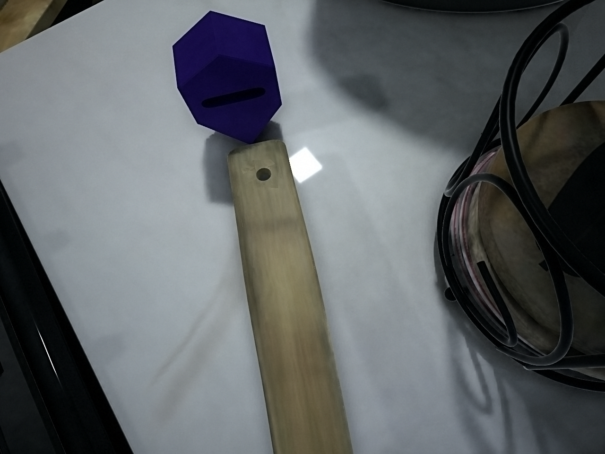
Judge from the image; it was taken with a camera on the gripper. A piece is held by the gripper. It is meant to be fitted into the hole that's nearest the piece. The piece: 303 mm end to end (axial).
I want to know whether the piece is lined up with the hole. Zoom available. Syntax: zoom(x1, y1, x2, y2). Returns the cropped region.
zoom(80, 50, 440, 410)
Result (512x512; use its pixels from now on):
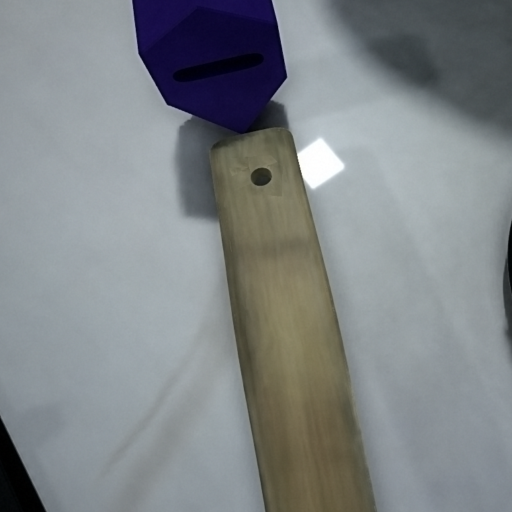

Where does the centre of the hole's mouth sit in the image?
(218,68)

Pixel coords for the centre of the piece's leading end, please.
(249,137)

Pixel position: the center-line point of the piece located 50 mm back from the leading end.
(277,279)

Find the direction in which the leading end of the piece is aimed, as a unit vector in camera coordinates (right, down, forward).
[-0.21, -0.86, 0.46]

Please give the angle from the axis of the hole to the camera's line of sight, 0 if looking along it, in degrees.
48°

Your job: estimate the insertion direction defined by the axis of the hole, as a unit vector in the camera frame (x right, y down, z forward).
[-0.22, -0.91, 0.35]

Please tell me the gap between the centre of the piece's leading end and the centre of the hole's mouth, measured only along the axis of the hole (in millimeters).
16.4 mm

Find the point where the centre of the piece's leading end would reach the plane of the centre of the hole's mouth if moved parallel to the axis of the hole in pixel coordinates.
(241,95)

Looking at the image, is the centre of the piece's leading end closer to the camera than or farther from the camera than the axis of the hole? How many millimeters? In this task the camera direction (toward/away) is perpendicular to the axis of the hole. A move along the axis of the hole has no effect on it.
Farther, 13.9 mm

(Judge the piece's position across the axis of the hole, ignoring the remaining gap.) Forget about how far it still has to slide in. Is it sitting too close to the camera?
No

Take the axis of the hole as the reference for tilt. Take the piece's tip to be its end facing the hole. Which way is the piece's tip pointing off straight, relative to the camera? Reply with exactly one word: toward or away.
away

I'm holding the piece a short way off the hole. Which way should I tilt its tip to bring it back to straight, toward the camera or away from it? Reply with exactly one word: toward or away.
toward

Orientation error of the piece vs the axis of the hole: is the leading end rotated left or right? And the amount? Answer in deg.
Right, 1°

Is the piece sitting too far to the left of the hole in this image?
No
